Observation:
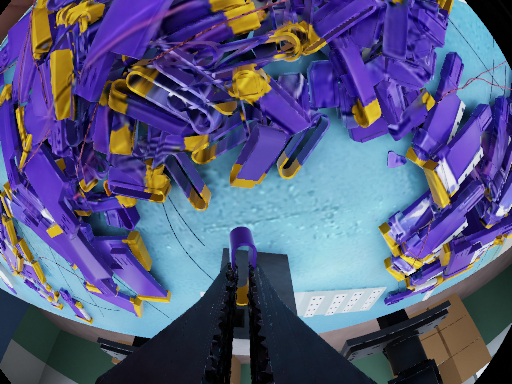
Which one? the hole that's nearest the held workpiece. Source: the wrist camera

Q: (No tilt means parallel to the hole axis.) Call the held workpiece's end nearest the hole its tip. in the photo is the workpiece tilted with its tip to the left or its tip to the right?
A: right
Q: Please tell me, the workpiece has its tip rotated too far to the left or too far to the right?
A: Too far to the right.
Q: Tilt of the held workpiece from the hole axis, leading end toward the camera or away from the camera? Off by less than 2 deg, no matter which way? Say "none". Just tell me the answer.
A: Toward
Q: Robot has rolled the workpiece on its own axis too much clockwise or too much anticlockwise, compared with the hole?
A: anticlockwise
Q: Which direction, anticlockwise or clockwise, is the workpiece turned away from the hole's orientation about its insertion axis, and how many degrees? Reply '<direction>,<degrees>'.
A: anticlockwise,9
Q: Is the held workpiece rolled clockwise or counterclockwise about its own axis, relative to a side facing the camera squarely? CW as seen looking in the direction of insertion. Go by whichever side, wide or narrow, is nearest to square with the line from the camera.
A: Counterclockwise
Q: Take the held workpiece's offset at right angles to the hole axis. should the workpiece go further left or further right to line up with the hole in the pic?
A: further left
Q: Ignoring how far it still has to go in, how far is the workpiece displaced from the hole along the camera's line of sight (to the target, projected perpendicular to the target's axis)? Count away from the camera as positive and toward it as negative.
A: +3.0 mm
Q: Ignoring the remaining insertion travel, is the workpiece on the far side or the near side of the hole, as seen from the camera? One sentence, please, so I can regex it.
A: It is on the far side.
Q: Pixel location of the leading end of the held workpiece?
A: (241, 296)
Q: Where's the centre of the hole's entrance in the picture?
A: (234, 317)
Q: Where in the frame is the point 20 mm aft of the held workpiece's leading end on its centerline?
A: (241, 270)
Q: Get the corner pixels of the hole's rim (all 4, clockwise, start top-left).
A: (225, 307), (244, 309), (244, 327), (224, 325)
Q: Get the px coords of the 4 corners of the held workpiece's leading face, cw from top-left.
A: (233, 289), (246, 288), (250, 304), (236, 306)
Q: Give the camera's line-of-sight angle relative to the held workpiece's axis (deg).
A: 37 deg
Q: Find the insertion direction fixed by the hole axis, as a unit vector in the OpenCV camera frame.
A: [-0.17, 0.86, 0.48]
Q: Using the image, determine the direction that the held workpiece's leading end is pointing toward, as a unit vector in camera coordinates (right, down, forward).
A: [-0.05, 0.90, 0.43]
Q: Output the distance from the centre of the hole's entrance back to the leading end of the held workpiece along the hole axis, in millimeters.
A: 18.8 mm
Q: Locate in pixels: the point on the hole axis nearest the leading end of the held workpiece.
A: (238, 301)
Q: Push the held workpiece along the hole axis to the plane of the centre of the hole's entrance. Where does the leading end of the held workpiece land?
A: (237, 313)
